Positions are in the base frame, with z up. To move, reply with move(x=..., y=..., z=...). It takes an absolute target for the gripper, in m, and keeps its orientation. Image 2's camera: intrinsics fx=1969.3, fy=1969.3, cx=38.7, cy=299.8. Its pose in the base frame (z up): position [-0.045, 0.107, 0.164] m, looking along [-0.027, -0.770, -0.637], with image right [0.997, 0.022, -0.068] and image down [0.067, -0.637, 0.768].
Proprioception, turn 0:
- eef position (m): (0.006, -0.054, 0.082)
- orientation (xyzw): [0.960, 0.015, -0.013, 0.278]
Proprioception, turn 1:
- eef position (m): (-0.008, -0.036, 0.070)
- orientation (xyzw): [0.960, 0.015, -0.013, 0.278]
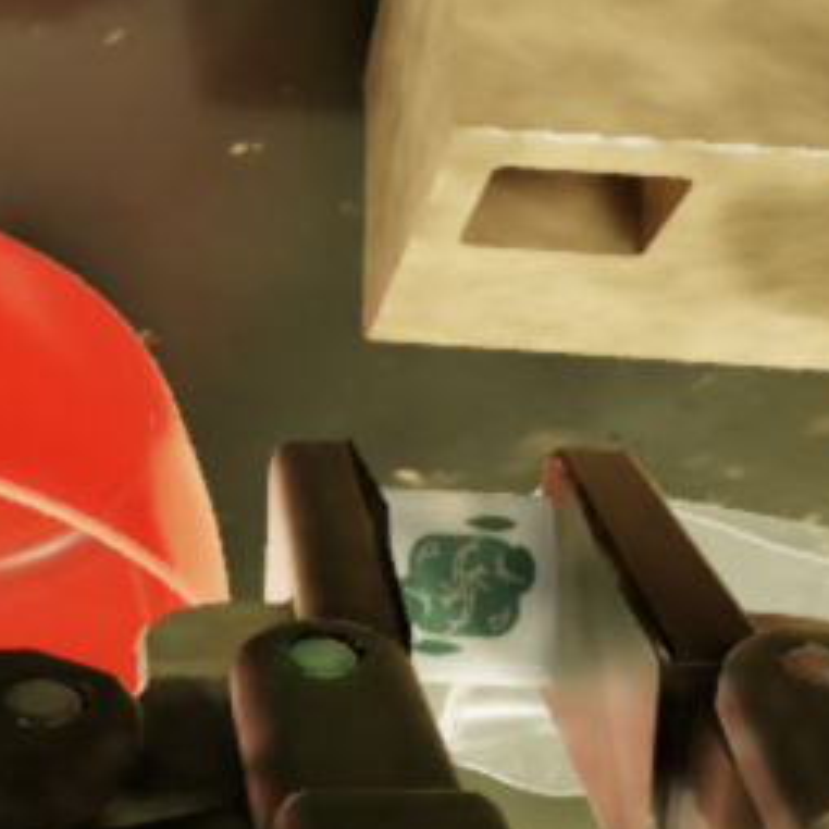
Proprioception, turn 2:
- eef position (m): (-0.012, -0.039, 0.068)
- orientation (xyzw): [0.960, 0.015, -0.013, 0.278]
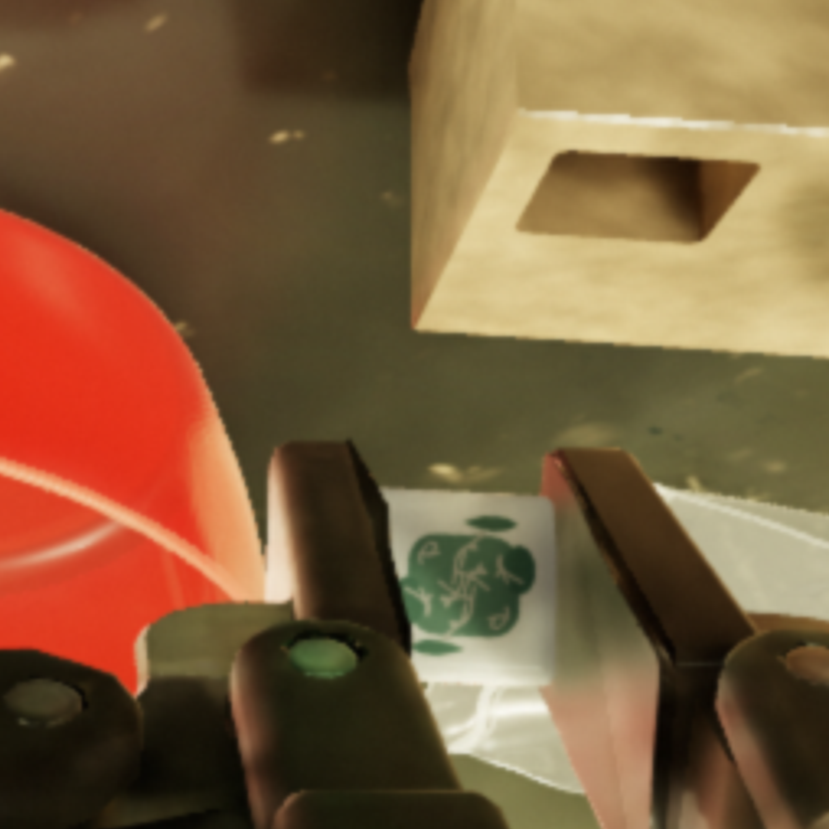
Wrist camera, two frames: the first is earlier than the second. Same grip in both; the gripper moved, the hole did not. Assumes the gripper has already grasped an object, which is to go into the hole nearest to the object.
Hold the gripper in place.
move(x=-0.012, y=-0.039, z=0.068)
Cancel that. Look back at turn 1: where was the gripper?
(-0.008, -0.036, 0.070)
